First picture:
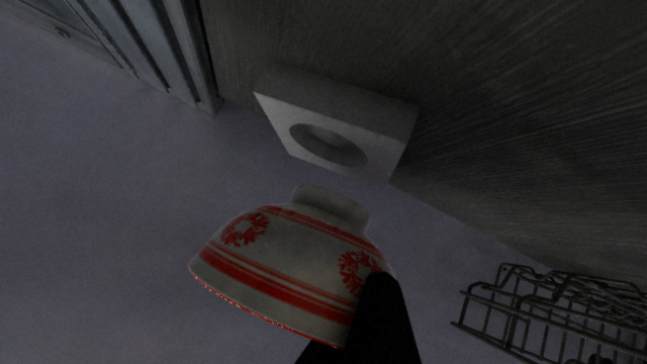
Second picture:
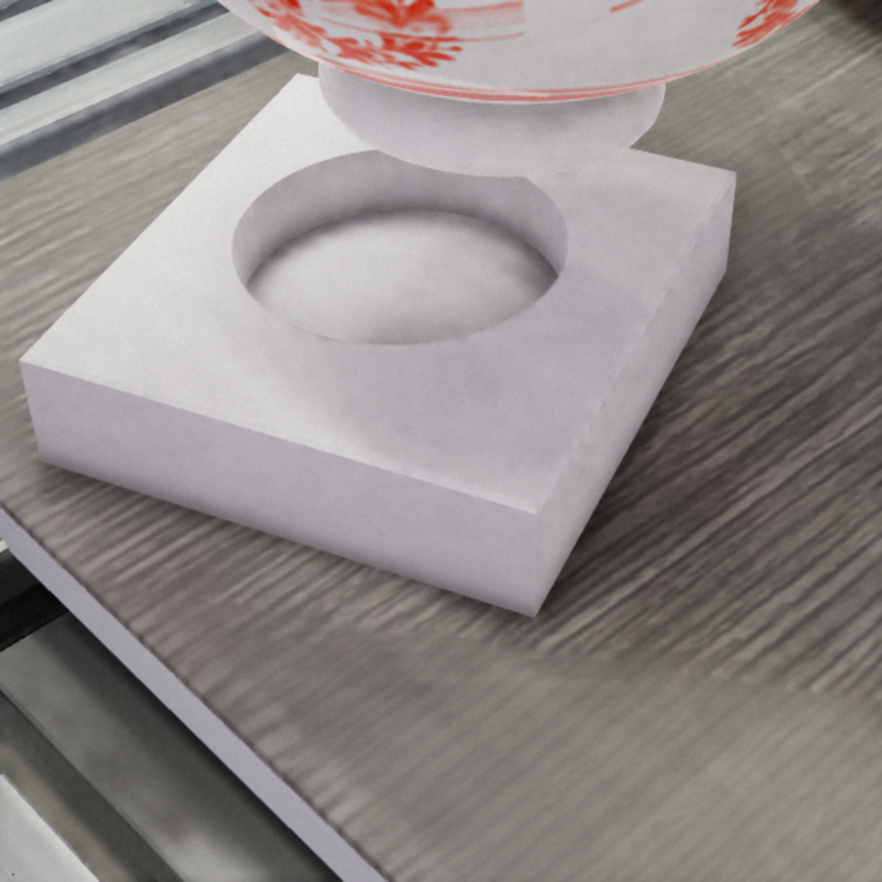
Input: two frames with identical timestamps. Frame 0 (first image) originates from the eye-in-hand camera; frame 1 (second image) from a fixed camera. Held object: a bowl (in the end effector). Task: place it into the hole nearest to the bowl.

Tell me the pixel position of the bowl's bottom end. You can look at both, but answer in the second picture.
(490, 94)

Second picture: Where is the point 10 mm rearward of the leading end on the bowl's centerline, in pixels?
(494, 30)

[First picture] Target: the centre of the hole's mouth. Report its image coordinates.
(327, 147)

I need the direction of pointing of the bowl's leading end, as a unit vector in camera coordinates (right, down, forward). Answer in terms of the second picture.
[-0.04, 0.78, 0.63]

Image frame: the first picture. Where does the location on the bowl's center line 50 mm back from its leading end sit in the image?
(300, 284)

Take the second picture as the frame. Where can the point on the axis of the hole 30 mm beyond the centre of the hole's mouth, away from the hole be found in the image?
(393, 72)

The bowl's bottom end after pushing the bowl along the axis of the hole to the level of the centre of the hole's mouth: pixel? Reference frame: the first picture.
(351, 156)

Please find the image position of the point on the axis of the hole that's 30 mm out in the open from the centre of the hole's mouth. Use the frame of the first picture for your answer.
(308, 190)

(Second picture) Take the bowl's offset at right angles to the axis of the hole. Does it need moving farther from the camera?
Yes.

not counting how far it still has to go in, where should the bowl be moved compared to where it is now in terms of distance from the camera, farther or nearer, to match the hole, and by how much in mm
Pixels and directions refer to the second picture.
farther, 8 mm

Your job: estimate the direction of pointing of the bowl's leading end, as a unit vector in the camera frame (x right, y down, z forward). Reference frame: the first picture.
[0.37, -0.89, 0.28]

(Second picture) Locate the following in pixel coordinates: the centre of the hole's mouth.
(400, 239)

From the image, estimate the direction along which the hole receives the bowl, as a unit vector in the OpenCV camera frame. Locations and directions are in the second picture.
[0.02, 0.74, 0.67]

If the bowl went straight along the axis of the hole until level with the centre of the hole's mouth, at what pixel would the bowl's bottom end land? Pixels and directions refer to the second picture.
(490, 268)

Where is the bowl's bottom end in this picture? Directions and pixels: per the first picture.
(332, 201)

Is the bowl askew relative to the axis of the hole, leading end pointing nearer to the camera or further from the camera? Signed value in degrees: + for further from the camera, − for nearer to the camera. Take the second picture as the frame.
-3

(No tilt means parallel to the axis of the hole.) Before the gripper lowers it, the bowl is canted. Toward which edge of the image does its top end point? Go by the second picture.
Right

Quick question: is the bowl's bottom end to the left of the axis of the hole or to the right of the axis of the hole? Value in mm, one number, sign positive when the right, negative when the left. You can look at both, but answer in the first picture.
16

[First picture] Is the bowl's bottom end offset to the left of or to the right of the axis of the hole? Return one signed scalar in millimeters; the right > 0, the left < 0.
16
